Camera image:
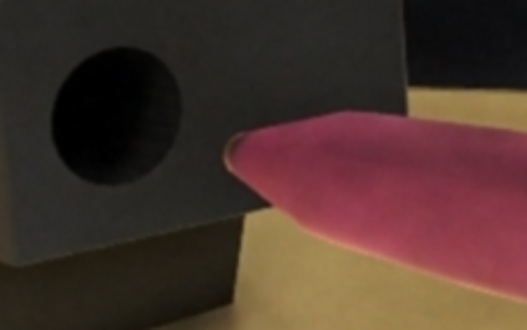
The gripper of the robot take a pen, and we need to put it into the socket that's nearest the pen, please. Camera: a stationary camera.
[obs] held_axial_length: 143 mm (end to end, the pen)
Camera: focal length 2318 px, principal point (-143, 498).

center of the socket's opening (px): (117, 116)
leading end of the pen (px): (236, 152)
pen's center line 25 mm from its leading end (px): (450, 199)
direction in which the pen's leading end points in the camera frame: [-0.43, -0.26, 0.87]
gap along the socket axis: 20.2 mm
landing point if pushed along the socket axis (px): (113, 123)
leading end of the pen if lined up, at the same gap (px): (240, 145)
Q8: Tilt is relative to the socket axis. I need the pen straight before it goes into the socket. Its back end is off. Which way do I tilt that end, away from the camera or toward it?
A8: Toward the camera.
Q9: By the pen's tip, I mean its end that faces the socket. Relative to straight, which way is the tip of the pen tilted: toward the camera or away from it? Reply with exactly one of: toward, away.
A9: toward
